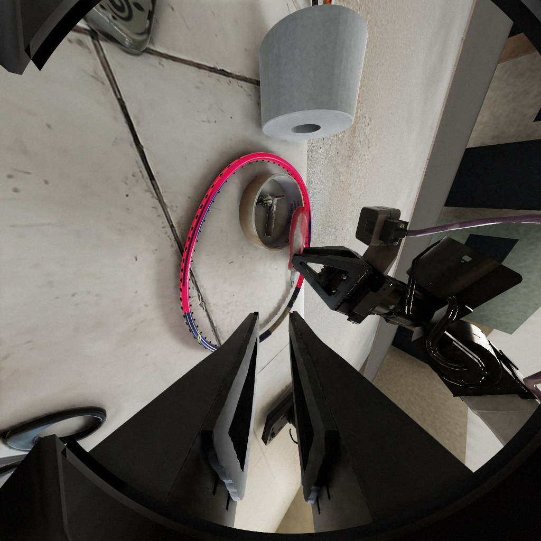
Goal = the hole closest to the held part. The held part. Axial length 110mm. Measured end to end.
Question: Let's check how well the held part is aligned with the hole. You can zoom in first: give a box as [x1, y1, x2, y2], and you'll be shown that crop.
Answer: [220, 80, 430, 290]
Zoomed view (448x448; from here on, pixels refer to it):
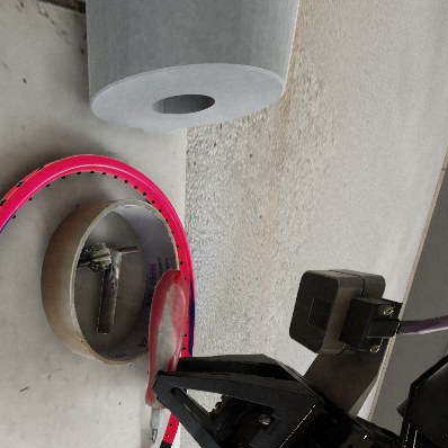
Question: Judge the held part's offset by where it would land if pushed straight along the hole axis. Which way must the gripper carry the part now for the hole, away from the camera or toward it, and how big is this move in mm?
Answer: Toward the camera, 9.4 mm.
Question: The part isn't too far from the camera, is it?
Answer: Yes, it is.
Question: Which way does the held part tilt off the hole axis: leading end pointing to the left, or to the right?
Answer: Right
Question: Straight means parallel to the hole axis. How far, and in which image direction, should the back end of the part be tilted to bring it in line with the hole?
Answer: 3° to the right
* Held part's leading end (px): [173, 269]
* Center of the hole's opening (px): [182, 105]
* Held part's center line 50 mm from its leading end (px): [163, 359]
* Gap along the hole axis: 64.3 mm
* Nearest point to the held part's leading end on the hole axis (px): [173, 271]
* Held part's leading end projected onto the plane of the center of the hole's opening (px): [183, 111]
